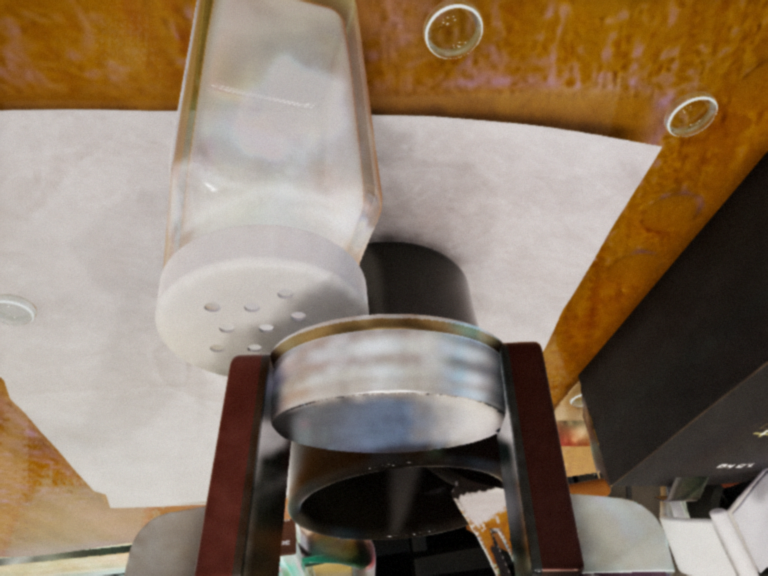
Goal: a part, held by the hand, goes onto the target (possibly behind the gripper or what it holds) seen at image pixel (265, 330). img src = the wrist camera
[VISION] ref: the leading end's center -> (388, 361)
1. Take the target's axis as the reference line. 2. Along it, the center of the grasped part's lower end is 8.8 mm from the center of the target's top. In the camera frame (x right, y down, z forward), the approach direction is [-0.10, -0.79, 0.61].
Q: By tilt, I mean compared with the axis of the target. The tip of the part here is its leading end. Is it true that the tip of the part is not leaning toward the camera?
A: No
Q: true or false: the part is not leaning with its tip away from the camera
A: true
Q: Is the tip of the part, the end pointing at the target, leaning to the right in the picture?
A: Yes
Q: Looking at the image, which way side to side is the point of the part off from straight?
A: Right
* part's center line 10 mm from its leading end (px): (390, 414)
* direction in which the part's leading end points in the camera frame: [-0.02, -0.89, 0.45]
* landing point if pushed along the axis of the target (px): (384, 322)
